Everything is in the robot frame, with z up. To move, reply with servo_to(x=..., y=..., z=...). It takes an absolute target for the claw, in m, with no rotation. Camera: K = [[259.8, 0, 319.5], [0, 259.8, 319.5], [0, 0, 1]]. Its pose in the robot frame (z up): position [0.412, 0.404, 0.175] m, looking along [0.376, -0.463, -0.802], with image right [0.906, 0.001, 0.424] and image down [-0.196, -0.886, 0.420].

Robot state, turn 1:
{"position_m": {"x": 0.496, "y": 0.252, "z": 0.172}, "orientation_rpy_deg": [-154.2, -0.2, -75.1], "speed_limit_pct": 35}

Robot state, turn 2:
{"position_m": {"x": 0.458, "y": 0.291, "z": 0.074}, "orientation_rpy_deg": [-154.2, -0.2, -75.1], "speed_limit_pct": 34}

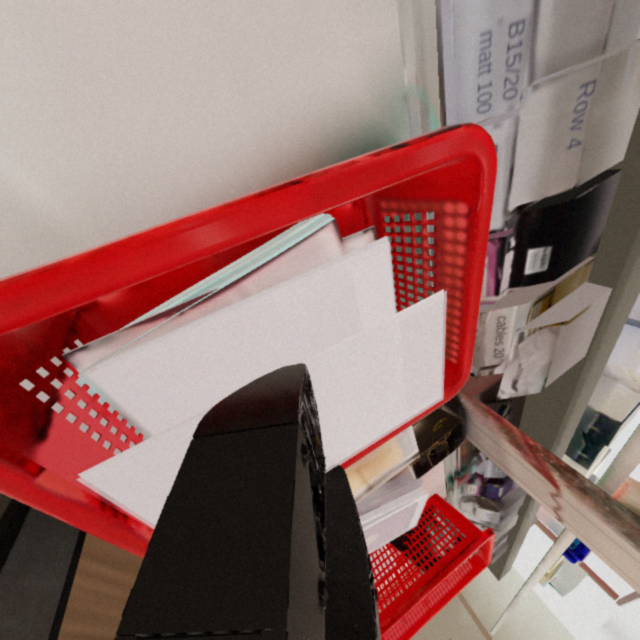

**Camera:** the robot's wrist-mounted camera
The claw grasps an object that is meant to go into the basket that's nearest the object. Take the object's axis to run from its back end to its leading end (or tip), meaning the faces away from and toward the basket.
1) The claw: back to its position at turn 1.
servo_to(x=0.496, y=0.252, z=0.172)
